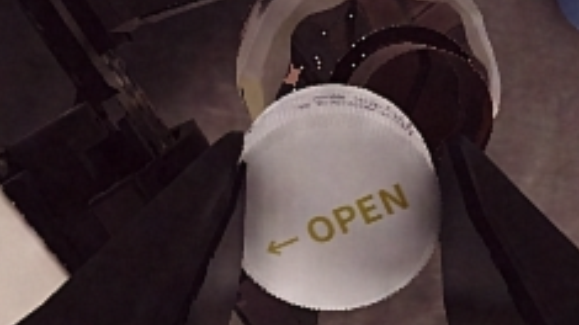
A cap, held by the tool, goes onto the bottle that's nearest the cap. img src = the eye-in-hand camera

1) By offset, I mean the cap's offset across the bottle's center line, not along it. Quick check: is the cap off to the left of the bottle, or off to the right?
It's off to the left.
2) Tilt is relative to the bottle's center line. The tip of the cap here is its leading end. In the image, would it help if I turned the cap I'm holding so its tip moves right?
No
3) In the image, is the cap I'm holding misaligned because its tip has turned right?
Yes
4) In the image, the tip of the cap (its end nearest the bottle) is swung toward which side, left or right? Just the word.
right
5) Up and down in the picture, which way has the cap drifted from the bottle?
Down
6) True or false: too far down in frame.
True
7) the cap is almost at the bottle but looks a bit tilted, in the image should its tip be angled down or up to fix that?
its tip should be angled down.
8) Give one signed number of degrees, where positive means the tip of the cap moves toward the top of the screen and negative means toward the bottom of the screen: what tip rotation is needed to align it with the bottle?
-7.3
